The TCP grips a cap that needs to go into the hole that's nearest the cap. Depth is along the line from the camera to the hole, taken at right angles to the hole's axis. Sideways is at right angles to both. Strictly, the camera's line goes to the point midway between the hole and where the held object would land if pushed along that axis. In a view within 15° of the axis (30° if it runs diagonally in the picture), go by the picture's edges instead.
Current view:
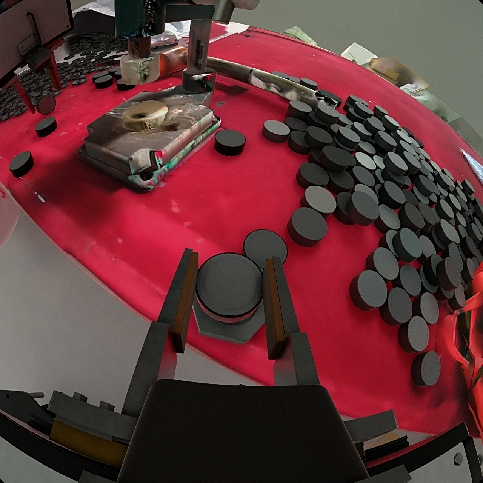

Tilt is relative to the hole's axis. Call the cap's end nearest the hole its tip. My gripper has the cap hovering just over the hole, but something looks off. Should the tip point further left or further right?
Further left.

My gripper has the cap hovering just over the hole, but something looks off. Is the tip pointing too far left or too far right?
Too far right.

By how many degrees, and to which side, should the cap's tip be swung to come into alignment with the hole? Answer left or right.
4 degrees, left

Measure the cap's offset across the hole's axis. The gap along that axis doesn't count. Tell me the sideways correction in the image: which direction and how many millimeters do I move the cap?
Right, 3 mm

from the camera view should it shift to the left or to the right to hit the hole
to the right

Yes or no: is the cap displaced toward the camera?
Yes

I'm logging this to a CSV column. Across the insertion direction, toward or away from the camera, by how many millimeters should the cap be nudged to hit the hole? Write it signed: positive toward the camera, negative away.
-4

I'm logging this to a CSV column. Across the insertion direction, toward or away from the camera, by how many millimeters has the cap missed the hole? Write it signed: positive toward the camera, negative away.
4
